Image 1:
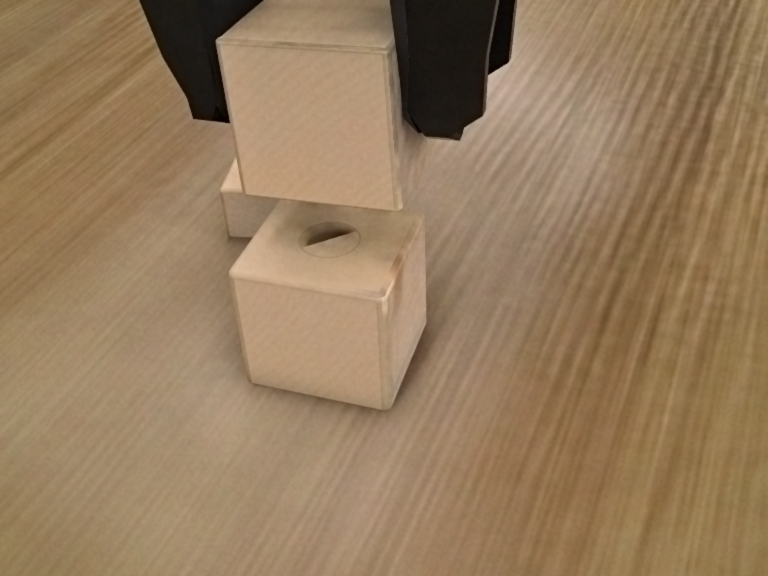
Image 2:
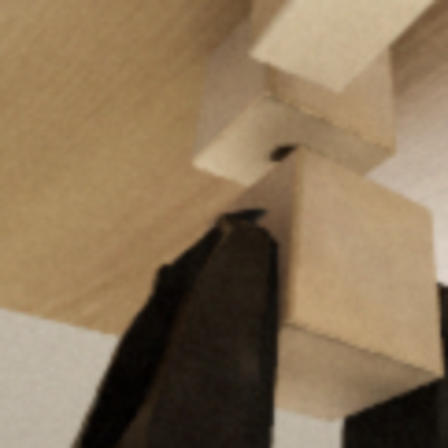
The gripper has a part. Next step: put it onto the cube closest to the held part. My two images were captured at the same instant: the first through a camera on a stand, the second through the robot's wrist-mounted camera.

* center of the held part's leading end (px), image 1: [347, 165]
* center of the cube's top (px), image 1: [329, 239]
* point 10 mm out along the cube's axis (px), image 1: [325, 195]
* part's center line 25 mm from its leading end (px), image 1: [333, 37]
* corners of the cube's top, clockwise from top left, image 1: [283, 189], [428, 209], [383, 298], [224, 271]
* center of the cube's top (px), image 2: [294, 160]
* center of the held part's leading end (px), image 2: [320, 215]
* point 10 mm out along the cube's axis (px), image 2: [292, 204]
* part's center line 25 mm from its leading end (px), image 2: [315, 349]
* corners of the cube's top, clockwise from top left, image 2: [186, 167], [267, 93], [402, 154], [315, 213]
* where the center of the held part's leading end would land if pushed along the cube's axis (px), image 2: [321, 153]
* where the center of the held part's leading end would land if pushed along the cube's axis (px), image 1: [352, 225]

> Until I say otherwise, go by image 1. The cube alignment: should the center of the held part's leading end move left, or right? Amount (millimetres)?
left, 4.6 mm

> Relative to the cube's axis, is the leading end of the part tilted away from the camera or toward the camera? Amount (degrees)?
toward, 3.0 deg

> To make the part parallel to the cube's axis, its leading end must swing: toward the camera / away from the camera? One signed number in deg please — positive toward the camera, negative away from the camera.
-3.0

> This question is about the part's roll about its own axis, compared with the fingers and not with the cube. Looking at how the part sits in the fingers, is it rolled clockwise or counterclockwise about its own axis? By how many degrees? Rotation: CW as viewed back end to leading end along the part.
clockwise, 2.1 deg

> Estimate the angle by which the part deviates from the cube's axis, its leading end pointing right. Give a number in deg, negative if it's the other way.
1.7

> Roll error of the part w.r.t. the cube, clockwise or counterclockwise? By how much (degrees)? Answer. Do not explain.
clockwise, 1.2 deg

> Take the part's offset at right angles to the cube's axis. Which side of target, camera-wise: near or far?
Far.
